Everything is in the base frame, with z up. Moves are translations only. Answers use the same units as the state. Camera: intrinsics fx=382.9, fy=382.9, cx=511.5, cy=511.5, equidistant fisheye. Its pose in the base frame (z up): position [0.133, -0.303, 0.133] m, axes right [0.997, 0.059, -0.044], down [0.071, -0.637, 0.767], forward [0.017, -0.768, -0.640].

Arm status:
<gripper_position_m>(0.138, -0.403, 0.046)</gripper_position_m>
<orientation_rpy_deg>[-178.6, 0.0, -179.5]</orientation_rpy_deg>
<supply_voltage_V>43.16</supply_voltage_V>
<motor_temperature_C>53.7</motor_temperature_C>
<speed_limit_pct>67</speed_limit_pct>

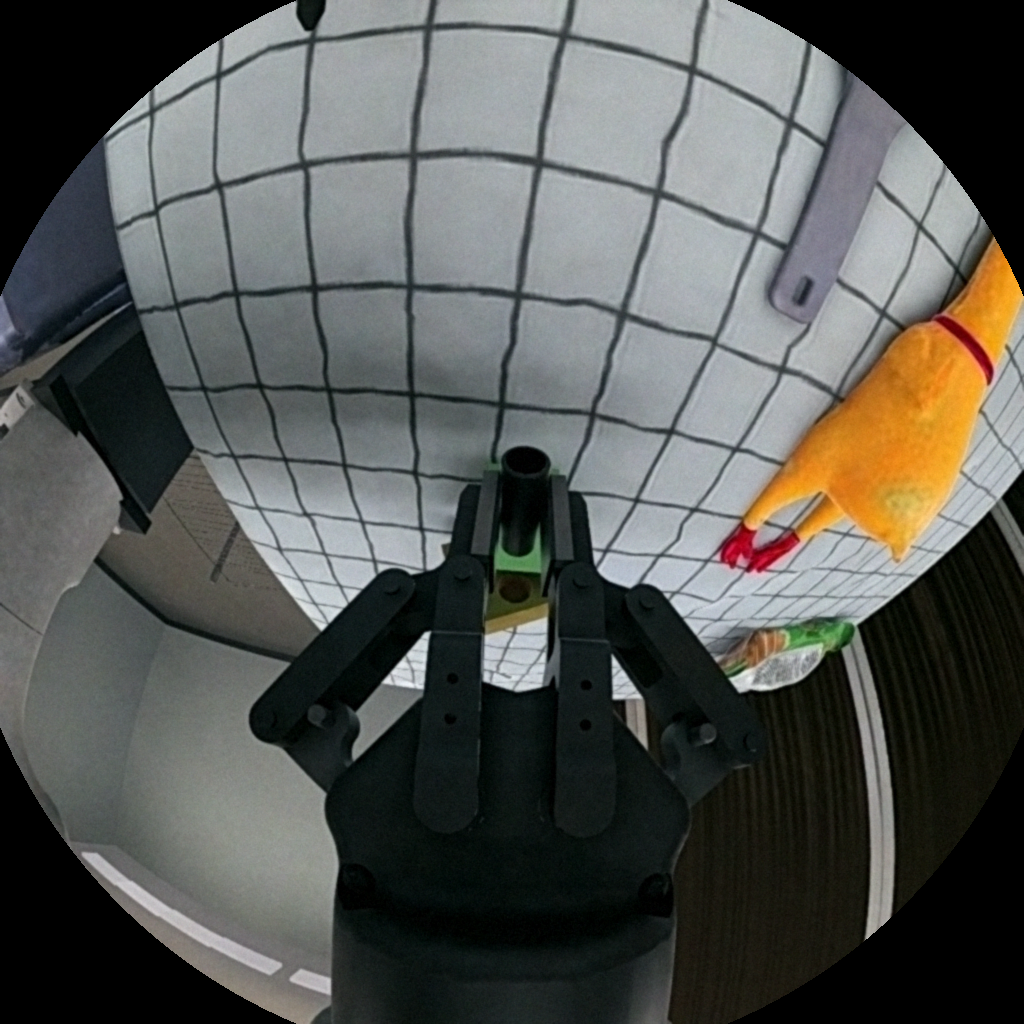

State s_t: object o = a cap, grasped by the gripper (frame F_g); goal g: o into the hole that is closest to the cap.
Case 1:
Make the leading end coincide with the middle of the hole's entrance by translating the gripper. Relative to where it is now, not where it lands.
(0.002, -0.045, -0.004)
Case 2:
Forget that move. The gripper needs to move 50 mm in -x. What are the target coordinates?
(0.088, -0.403, 0.046)
